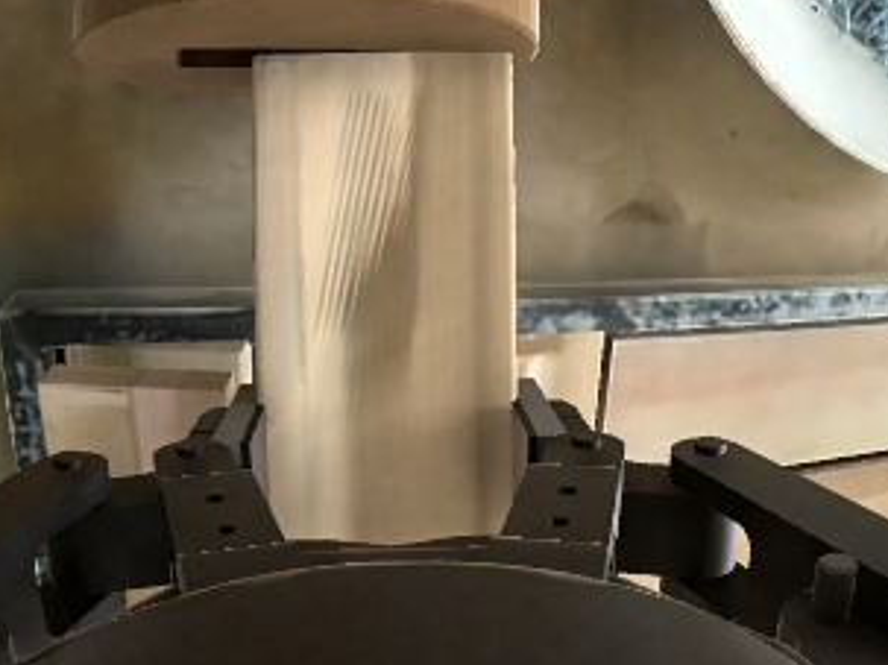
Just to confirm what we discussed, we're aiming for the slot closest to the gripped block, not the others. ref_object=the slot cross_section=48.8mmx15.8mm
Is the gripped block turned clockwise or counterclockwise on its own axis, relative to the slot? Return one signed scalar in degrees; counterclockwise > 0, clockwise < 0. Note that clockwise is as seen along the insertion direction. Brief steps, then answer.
Across its leading end, its midline runs from (257, 62) to (507, 58)
Matched to the slot, that would run from (255, 57) to (503, 62)
So it's rolled about 10° counterclockwise
Answer: 10
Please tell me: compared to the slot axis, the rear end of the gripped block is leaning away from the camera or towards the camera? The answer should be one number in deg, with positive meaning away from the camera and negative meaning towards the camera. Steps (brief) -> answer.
If it were straight, the gripped block would be seen about 77° from end-on
It's seen about 79° from end-on
Its rear end leans 79 - 77 = 2° away from the camera, so its leading end points towards the camera
Answer: 2
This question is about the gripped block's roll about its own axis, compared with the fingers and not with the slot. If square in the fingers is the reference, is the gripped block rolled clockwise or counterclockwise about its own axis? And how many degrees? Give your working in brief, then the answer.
Across its leading end, its midline runs from (257, 62) to (507, 58)
Square in the fingers, that would run from (256, 61) to (507, 58)
So it's rolled about 1° counterclockwise
Answer: 1° counterclockwise
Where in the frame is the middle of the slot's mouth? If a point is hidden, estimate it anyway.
(305, 58)
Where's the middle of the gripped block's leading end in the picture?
(382, 58)
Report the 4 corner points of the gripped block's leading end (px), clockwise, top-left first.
(251, 54), (512, 50), (503, 65), (262, 68)
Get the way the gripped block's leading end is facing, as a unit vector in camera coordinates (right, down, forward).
[-0.02, -1.00, -0.01]
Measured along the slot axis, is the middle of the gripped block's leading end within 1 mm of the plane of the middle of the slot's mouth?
yes
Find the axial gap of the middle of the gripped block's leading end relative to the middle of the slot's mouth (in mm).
0.2
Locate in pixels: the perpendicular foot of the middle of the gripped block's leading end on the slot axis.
(305, 60)
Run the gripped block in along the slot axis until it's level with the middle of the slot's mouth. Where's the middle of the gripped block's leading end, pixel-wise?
(382, 57)
